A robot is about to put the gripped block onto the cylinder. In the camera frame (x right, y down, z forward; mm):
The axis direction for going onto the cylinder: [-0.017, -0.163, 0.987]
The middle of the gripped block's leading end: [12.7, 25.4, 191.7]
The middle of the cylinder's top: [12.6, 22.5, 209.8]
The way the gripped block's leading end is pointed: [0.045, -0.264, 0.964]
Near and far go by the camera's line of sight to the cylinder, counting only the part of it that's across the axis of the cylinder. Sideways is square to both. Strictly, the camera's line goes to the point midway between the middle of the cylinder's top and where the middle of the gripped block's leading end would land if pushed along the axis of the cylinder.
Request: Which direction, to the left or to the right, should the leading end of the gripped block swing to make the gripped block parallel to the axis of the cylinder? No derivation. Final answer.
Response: left

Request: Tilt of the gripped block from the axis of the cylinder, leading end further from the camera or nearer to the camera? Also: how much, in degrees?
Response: 5° nearer

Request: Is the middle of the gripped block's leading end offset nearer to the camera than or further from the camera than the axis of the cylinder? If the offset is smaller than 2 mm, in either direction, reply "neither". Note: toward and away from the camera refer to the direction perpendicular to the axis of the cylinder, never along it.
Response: neither
